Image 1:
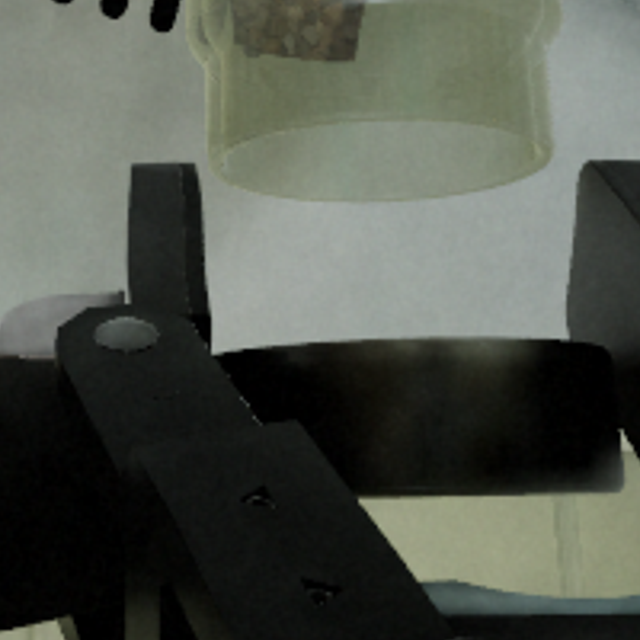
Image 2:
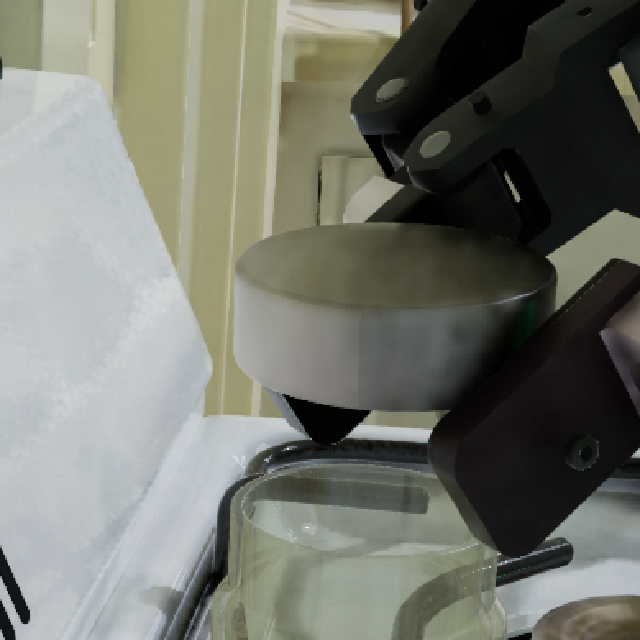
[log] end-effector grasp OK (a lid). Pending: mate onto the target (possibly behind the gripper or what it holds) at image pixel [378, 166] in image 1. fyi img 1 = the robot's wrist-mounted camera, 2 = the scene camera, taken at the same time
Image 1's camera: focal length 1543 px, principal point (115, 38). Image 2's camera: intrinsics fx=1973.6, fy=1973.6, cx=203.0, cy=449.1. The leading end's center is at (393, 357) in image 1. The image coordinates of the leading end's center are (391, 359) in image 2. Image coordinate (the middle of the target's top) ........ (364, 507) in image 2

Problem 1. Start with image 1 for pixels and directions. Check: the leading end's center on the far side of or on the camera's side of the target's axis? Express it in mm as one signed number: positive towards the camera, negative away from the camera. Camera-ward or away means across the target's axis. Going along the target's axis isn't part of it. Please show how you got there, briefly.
Image 1: leading end at (393, 357), target at (378, 166)
Image 2: leading end at (391, 359), target at (364, 507)
Let g be the gap along the axis, d the offset away from image 1's camera, and s the offset to the right in image 1
s ≈ 0.5 mm
In image 1 it looks 20.0 mm out along the axis: 0.97 g + 0.24 d = 20.0
In image 2 it looks 2.6 mm across the axis (right is positive): -0.72 d + 0.7 s = 2.6
Solving: g = 21.4 mm, d = -3.1 mm
Answer: 3.1

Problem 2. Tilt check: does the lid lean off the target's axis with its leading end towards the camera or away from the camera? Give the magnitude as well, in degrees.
2° towards

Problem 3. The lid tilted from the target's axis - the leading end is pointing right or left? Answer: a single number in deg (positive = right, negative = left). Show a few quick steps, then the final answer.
Leading end at (393, 357)
10 mm back along its center line: (400, 456)
If it were straight, that would be at (398, 456)
The difference has a component of 1.8 px right
At about 9.9 px/mm, that's 1.8 / 9.9 = 0.2 mm
Its rear end leans asin(0.2 / 10) = 1° that way, so its leading end points left
Answer: -1
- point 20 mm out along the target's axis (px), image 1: (387, 348)
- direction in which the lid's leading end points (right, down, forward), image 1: [-0.02, -0.96, 0.29]
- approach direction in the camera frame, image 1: [0.01, -0.95, 0.32]
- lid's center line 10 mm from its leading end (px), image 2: (394, 290)
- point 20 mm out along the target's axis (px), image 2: (372, 371)
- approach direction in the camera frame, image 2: [-0.02, 0.94, 0.33]
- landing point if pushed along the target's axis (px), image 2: (383, 503)
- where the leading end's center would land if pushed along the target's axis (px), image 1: (383, 159)
